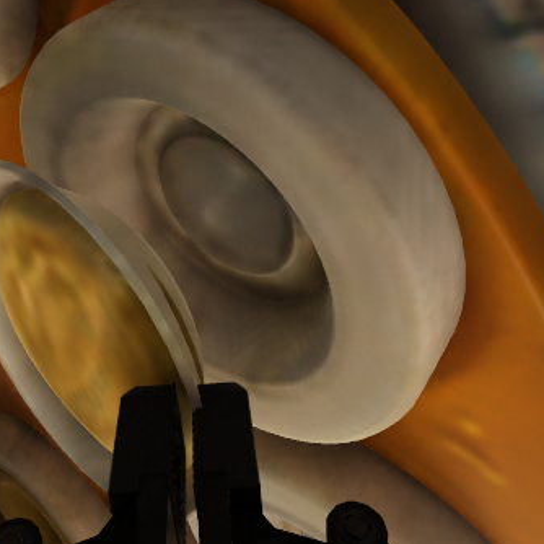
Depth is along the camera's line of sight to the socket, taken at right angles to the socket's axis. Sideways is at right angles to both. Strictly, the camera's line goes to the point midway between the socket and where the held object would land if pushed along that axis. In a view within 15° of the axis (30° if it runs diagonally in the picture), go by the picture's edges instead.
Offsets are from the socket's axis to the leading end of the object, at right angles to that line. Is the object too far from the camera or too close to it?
Too far from the camera, by 6.2 mm.
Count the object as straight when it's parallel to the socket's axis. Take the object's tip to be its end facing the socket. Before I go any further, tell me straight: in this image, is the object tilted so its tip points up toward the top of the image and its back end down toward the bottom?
No
